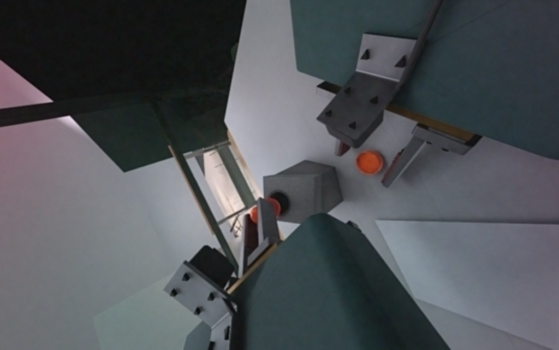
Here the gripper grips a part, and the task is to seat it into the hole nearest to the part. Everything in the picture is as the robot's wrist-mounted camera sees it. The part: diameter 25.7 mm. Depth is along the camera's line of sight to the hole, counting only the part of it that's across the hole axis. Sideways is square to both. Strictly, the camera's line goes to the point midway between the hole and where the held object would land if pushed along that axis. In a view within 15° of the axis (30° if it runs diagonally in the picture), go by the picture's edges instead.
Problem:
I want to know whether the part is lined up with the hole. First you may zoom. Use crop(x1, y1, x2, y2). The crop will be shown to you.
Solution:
crop(230, 150, 330, 250)
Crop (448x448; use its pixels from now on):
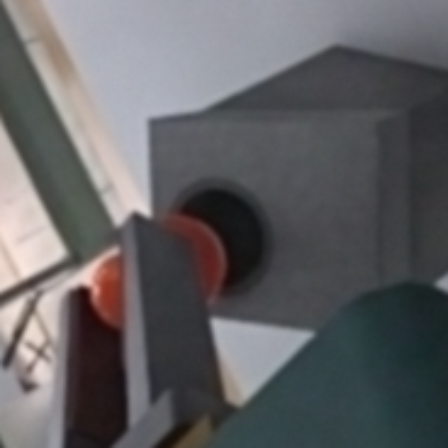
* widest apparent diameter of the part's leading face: 82 px
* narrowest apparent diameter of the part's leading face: 68 px
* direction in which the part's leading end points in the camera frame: [0.44, -0.06, 0.90]
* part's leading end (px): (190, 258)
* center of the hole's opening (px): (218, 237)
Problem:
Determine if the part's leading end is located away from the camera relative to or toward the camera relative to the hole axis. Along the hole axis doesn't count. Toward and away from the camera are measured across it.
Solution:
away
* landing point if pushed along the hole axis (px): (195, 255)
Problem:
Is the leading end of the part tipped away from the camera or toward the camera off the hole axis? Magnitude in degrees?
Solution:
0°
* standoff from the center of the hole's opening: 3.0 mm
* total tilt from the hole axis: 1°
